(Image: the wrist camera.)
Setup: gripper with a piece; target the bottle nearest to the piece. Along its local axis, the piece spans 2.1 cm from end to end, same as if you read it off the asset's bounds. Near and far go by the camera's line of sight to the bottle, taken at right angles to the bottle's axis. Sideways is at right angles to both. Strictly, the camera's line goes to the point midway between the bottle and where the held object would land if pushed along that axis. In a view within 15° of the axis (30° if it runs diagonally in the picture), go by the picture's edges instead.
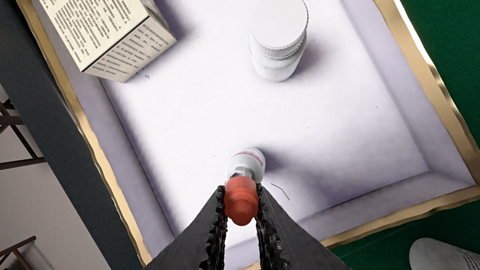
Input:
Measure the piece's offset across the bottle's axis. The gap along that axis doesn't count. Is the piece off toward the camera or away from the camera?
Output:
away from the camera
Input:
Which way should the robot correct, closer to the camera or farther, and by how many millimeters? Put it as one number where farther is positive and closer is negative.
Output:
-1.0 mm
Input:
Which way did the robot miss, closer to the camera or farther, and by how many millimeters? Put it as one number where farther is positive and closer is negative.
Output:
+1.0 mm
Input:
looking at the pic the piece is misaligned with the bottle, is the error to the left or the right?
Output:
to the right
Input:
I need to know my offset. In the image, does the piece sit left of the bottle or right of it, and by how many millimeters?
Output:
Right of it, 3.5 mm
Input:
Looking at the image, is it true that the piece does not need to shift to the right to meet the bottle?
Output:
Yes
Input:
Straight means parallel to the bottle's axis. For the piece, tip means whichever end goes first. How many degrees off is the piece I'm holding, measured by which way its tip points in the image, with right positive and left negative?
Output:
-13.1°
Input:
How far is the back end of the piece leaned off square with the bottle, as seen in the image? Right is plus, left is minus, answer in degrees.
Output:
13.1°
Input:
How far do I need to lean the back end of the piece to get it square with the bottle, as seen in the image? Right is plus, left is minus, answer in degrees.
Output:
-13.1°
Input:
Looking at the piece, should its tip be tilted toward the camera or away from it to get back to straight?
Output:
away
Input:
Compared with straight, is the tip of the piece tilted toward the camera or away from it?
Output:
The tip is tilted 4.3° toward the camera.
